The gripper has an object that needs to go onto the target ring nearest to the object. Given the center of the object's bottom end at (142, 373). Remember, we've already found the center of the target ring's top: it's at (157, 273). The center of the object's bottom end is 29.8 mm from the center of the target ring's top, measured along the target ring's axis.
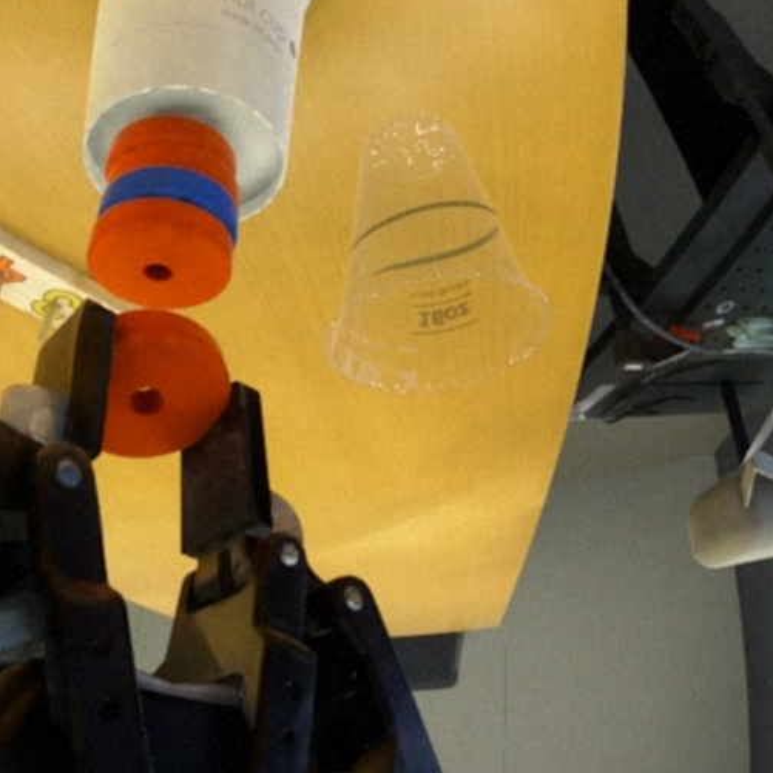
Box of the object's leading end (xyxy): [60, 305, 223, 433]
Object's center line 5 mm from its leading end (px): (144, 387)
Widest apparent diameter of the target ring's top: 144 px
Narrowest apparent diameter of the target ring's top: 83 px
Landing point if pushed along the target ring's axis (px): (157, 268)
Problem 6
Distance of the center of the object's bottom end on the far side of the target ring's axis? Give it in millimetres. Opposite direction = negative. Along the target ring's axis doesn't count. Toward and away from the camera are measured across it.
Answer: -2
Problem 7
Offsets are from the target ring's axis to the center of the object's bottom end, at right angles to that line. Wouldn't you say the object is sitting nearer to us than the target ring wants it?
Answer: Yes
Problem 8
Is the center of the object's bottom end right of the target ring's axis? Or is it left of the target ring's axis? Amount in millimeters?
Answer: 0 mm
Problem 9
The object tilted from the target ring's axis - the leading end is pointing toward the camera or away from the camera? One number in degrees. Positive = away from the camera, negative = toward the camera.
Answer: +26
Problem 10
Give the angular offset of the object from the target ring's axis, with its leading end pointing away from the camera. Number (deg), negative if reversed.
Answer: +26
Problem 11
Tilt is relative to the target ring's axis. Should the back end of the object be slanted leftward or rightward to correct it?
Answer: It should be slanted leftward.
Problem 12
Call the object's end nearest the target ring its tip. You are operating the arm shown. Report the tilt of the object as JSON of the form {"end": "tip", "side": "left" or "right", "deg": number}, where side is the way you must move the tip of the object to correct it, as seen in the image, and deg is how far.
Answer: {"end": "tip", "side": "right", "deg": 11}
